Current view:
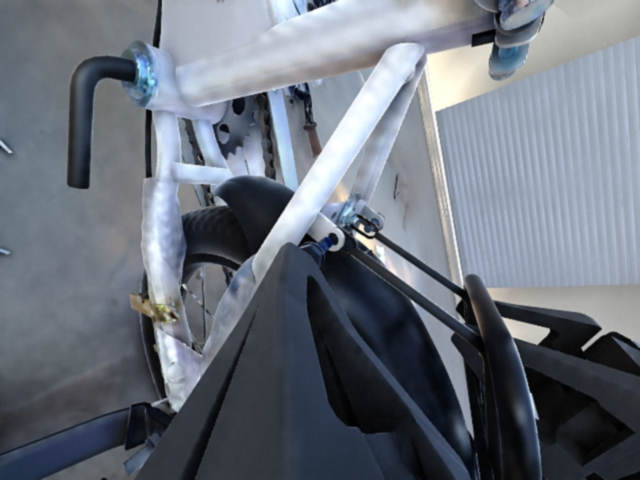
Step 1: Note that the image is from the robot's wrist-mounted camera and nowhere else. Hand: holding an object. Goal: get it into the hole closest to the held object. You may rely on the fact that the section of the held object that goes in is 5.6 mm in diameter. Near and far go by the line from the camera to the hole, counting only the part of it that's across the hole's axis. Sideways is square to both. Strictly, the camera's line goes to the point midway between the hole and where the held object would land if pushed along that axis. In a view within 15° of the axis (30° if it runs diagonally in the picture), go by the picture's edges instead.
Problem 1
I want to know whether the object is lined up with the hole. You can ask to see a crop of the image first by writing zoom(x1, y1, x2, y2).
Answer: zoom(280, 200, 380, 300)
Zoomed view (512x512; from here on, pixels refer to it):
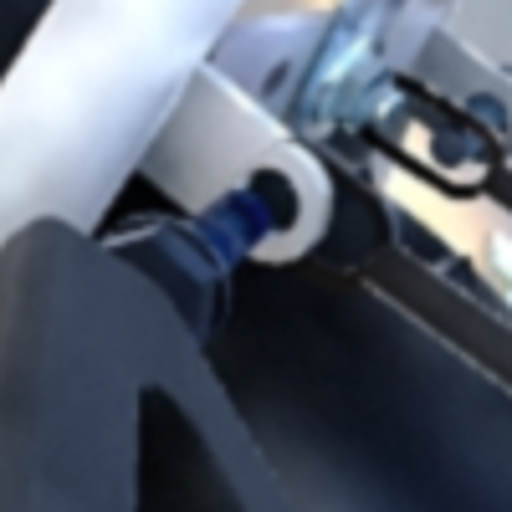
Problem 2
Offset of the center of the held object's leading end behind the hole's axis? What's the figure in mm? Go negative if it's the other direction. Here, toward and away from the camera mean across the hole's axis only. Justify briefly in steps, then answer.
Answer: Leading end at (241, 218), hole at (266, 203)
Gap along the axis ≈ 6.3 mm
Pushed straight in, it lands at (270, 205)
Its miss has a component of 2.6 px toward the viewer
Scale that way ≈ 8.88 px/mm
Offset = 2.6 / 8.88 = 0.3 mm
So: -0.3
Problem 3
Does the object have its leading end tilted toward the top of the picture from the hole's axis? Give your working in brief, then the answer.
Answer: Leading end at (241, 218)
10 mm back along its center line: (199, 253)
If it were straight, that would be at (189, 240)
The difference has a component of 15.6 px toward the bottom of the picture
At about 11.38 px/mm, that's 15.6 / 11.38 = 1.4 mm
Its rear end leans asin(1.4 / 10) = 8° that way, so its leading end points toward the top of the picture
So: Yes
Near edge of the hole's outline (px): (296, 190)
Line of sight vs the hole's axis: 29 degrees
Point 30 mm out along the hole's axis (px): (98, 273)
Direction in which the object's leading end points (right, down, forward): [0.40, -0.30, 0.87]
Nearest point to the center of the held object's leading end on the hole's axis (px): (237, 215)
